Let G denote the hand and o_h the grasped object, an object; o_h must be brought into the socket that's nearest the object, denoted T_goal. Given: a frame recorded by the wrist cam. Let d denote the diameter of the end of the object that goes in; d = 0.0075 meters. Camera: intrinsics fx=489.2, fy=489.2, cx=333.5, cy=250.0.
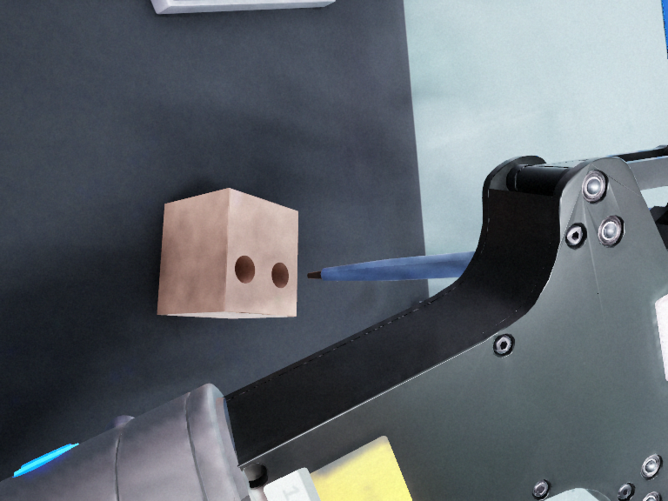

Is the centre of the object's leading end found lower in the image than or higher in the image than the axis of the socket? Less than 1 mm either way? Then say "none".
Lower
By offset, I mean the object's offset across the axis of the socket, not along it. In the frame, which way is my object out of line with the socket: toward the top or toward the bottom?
bottom
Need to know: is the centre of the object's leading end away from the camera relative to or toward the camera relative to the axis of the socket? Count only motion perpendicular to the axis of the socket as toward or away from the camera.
Toward
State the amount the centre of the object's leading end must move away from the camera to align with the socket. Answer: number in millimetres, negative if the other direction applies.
+2.4
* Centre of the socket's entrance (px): [280, 275]
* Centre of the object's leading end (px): [309, 275]
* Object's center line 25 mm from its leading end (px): [355, 272]
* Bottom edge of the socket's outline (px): [281, 288]
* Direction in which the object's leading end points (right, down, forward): [-0.81, 0.09, 0.58]
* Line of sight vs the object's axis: 52°
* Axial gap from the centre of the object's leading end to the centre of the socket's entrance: 18.9 mm
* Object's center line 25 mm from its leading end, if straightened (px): [356, 271]
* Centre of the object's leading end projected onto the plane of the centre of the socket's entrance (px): [277, 278]
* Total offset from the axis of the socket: 2.8 mm
